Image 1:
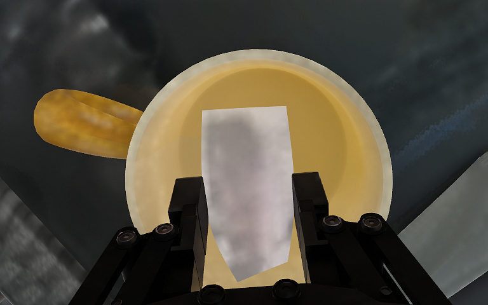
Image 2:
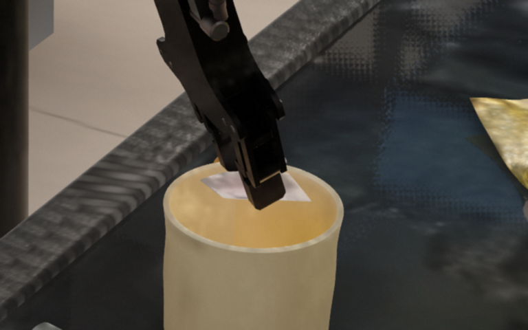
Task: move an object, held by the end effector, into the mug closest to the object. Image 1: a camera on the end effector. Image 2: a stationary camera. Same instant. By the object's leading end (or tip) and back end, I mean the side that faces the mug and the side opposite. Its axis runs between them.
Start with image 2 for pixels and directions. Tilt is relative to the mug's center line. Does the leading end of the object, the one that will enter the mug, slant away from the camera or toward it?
toward
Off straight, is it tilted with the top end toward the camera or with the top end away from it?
Top away
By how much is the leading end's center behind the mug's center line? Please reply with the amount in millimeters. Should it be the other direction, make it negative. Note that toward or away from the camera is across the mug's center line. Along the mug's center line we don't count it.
0.2
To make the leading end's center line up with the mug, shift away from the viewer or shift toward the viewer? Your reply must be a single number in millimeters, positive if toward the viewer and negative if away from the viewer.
0.2
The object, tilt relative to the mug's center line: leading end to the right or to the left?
left
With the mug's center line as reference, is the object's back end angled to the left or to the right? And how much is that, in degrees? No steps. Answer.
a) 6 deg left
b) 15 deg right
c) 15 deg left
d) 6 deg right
b
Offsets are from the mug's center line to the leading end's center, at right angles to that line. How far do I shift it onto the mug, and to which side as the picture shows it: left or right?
5.0 mm to the right
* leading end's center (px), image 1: x=248, y=205
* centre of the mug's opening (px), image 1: x=256, y=186
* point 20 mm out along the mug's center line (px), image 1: x=253, y=201
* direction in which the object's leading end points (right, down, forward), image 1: [0.02, 0.10, 0.99]
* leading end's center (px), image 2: x=245, y=188
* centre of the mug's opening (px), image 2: x=253, y=203
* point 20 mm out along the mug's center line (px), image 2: x=256, y=169
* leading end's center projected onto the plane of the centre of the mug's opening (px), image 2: x=244, y=202
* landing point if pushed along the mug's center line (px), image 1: x=249, y=198
